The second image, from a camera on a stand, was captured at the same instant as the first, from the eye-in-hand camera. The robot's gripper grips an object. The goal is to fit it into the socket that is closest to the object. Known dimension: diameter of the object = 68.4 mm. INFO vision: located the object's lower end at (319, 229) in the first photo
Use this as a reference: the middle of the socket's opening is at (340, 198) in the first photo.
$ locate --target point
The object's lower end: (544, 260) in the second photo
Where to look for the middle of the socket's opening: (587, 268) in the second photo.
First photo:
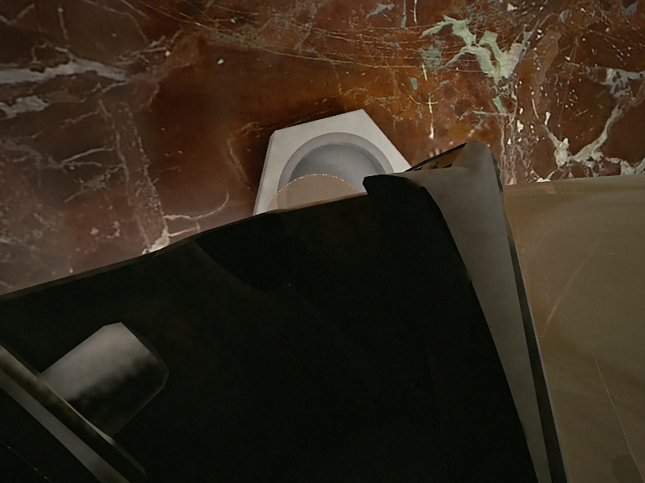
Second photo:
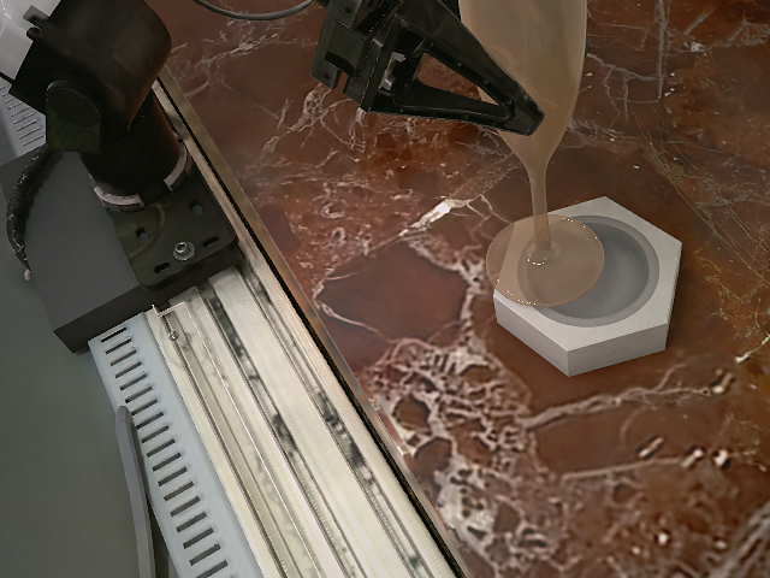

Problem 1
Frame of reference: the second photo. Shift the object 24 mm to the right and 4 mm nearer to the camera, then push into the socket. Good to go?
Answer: Yes. It's already straight, so go ahead.
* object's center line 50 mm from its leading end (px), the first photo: (342, 242)
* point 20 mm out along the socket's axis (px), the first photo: (350, 199)
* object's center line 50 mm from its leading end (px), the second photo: (539, 203)
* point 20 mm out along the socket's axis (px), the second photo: (586, 247)
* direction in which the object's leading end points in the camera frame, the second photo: [0.19, 0.60, 0.78]
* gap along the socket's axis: 6 mm
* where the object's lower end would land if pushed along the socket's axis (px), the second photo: (544, 266)
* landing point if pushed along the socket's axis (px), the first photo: (317, 228)
